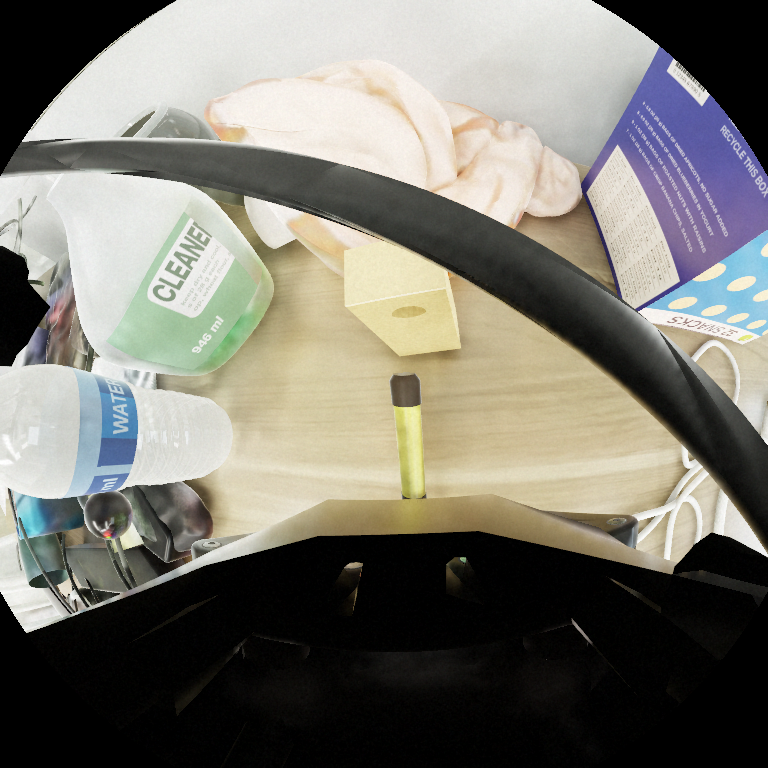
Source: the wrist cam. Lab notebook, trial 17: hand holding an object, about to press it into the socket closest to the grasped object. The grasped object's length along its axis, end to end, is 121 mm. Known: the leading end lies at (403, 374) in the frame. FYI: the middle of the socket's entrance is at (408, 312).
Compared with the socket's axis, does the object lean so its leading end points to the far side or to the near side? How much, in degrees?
near side, 22°
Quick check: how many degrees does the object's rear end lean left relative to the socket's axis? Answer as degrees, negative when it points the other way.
2
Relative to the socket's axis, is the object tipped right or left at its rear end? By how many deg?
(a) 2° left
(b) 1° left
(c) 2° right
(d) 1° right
a
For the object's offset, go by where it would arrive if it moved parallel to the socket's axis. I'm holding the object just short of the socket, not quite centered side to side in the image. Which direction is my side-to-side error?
Leftward.
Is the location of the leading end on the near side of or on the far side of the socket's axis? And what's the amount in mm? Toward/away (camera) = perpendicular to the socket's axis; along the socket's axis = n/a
far side, 3 mm
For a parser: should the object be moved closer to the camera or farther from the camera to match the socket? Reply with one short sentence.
It should be moved closer to the camera.
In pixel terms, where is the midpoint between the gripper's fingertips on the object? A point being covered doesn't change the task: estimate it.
(415, 520)
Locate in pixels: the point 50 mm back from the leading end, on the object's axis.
(407, 475)
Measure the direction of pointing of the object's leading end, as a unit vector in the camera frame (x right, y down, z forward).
[-0.05, -0.98, -0.21]
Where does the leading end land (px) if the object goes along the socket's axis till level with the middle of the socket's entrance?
(399, 315)
